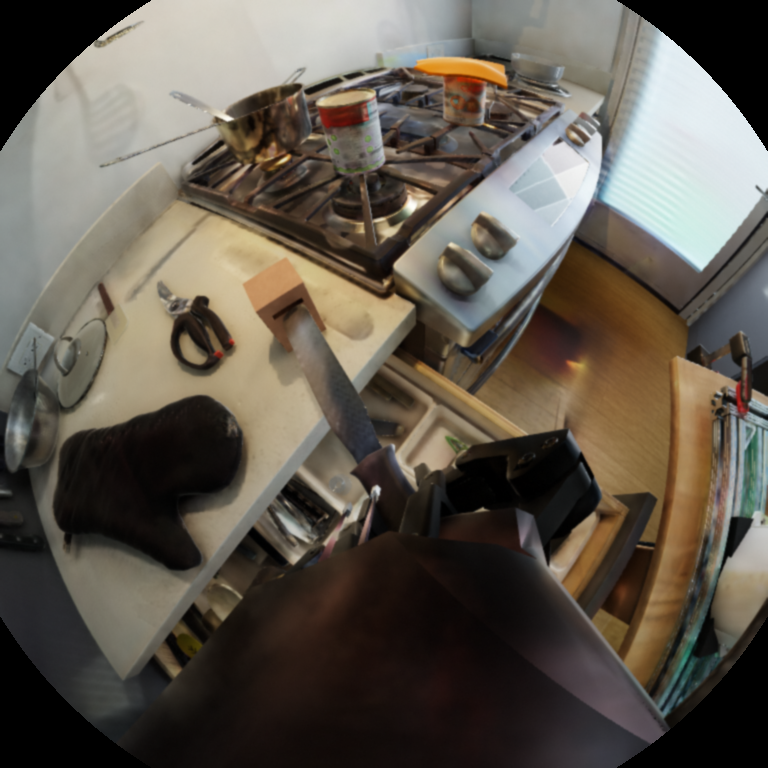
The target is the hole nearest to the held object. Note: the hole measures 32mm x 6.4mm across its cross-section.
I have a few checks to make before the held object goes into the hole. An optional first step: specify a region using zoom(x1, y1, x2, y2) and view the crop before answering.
zoom(250, 290, 370, 410)
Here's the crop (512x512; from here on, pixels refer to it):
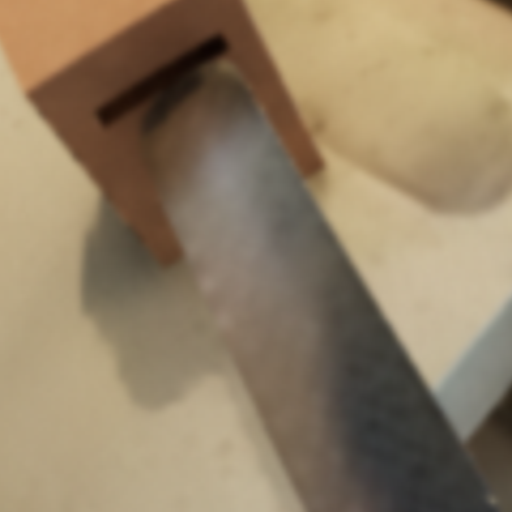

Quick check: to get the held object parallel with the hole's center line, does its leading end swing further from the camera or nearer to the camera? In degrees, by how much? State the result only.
nearer, 10.1 degrees

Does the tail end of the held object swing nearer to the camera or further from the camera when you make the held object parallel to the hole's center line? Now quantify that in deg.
further, 10.1 degrees

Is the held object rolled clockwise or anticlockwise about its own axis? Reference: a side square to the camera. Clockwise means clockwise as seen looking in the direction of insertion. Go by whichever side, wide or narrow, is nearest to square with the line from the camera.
anticlockwise

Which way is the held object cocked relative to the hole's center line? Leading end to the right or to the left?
right

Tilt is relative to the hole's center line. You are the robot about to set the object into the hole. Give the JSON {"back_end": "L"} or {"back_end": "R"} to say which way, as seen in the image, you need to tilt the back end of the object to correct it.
{"back_end": "R"}

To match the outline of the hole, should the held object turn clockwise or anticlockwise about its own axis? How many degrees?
clockwise, 13.4 degrees

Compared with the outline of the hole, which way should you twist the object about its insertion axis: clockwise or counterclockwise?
Twist it clockwise.

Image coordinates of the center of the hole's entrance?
(160, 79)

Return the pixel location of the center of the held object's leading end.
(173, 84)

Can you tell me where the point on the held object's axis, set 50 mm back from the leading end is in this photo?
(253, 234)

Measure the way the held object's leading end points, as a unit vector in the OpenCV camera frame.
[-0.49, -0.71, 0.51]

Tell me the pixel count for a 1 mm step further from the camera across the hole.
3.1

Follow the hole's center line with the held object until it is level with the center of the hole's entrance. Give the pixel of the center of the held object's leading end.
(170, 79)
